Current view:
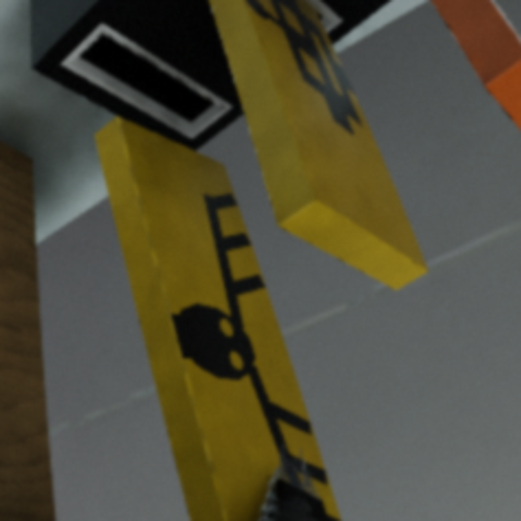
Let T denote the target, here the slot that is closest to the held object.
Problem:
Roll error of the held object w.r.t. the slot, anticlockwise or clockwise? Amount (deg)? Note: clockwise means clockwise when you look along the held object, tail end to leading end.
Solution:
1° clockwise

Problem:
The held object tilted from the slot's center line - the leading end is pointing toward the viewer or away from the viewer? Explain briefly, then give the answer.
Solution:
If it were straight, the held object would be seen about 49° from end-on
It's seen about 56° from end-on
Its tail end leans 56 - 49 = 7° away from the viewer, so its leading end points toward the viewer
Final answer: Toward

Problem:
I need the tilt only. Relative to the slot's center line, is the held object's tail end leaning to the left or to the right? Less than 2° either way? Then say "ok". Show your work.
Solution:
Leading end at (163, 149)
50 mm back along its center line: (229, 373)
If it were straight, that would be at (204, 366)
The difference has a component of 24.0 px to the right
At about 5.73 px/mm, that's 24.0 / 5.73 = 4.2 mm
Its tail end leans asin(4.2 / 50) = 5° that way, so its leading end points to the left
Final answer: Right
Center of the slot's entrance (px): (150, 85)
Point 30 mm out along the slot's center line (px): (170, 187)
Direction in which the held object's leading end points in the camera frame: [-0.24, -0.83, 0.50]
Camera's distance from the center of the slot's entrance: 16.7 cm
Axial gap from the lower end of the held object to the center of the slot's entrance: 19.7 mm
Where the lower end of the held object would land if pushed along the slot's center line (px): (150, 86)
